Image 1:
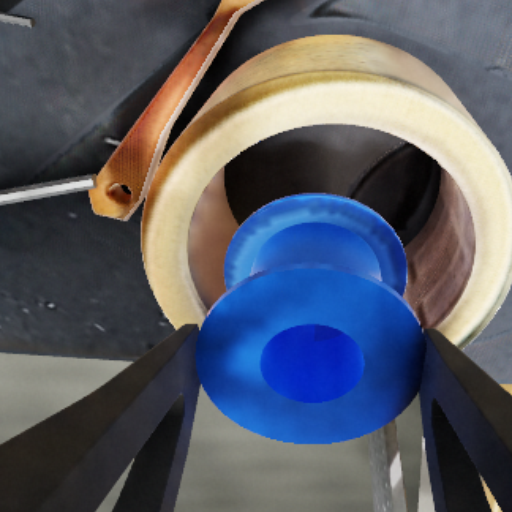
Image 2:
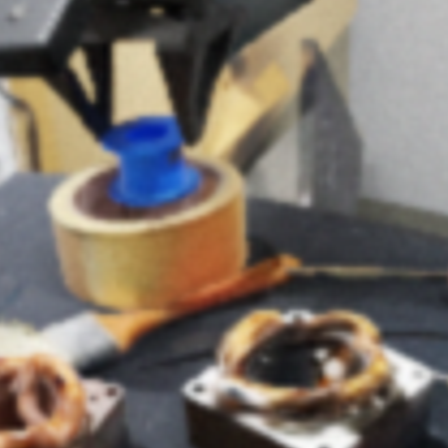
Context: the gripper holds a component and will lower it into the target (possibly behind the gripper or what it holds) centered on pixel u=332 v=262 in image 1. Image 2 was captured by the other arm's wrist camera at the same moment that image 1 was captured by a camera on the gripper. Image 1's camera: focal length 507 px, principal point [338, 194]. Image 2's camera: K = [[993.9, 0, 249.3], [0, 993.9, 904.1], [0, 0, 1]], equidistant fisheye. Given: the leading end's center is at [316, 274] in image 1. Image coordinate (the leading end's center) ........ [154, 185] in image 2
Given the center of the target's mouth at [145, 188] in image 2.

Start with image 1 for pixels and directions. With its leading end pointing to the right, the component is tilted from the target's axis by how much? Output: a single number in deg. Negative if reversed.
-1
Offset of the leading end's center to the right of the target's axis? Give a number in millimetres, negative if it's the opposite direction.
-4
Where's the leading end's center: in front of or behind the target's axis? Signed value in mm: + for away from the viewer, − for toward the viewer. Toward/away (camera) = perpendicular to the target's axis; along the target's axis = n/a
3
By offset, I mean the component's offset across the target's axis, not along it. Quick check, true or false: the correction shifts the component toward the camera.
True
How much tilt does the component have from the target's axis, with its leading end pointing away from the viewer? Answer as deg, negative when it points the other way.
1
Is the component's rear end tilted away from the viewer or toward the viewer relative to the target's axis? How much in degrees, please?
Toward, 1 deg
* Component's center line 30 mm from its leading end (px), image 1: [313, 351]
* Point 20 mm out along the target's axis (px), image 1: [331, 309]
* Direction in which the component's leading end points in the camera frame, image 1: [-0.02, -0.44, 0.90]
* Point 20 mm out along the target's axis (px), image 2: [141, 158]
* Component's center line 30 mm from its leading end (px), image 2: [148, 139]
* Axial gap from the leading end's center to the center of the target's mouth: 1 mm
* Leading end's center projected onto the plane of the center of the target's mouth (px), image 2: [155, 186]
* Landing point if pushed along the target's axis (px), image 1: [316, 271]
